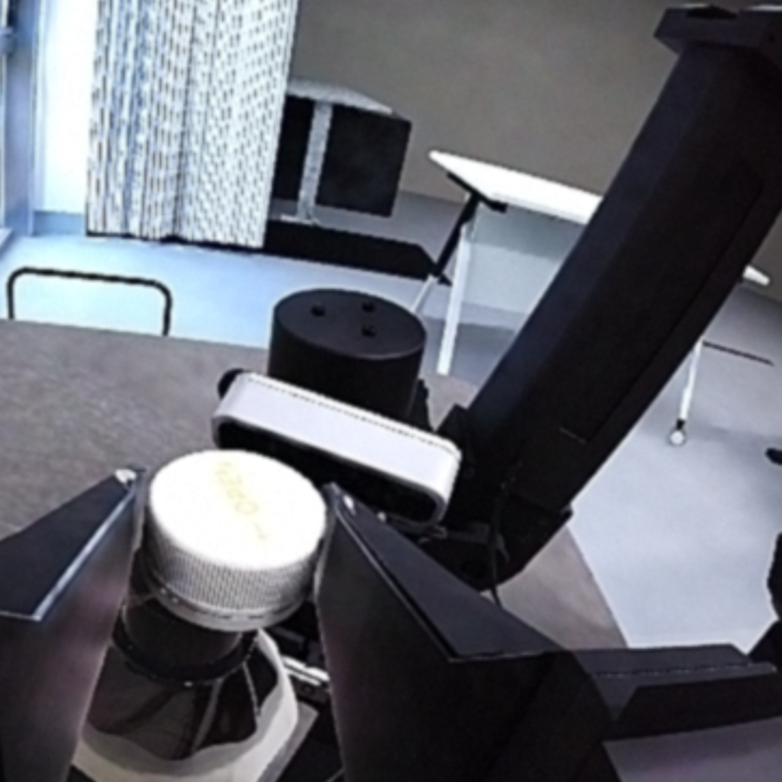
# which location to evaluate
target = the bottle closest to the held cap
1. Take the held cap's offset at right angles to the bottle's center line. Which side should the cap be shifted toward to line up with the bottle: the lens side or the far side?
the far side
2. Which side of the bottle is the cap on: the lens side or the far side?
the lens side
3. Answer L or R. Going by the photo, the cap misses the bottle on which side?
R
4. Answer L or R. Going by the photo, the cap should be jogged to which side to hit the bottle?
L
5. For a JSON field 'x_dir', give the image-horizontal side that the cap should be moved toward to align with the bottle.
left
